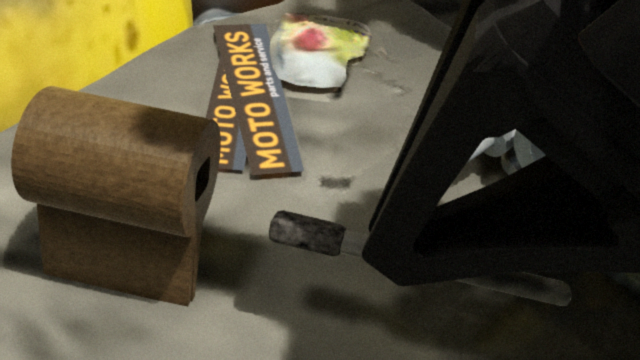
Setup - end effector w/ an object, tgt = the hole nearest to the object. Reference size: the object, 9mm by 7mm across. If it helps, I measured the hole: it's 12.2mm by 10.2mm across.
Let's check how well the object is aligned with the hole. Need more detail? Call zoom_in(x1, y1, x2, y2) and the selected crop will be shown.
zoom_in(130, 70, 410, 350)
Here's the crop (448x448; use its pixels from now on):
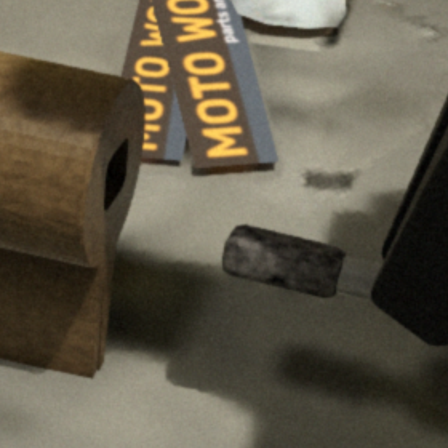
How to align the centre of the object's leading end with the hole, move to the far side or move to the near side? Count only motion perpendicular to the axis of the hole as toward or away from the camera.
far side
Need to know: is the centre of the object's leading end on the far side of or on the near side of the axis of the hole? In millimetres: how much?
2.5 mm to the near side
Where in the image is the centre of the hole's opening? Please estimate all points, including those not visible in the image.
(116,174)
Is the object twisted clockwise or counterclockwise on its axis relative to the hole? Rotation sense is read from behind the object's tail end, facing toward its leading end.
clockwise
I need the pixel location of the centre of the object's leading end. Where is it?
(226,246)
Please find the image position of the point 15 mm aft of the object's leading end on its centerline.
(313,267)
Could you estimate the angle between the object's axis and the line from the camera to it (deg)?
82
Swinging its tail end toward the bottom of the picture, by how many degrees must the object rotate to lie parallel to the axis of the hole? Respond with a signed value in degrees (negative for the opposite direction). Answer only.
-1
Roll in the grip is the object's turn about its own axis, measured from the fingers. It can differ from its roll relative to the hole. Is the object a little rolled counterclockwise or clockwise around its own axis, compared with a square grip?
clockwise
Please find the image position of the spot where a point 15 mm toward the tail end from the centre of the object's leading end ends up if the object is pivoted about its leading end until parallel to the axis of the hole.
(313,266)
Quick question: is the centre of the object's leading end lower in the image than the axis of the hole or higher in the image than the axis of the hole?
lower
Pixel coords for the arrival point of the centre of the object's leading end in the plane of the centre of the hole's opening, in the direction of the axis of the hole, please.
(102,219)
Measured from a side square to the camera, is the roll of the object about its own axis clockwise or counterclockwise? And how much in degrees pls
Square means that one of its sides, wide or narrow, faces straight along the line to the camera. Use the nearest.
24° counterclockwise
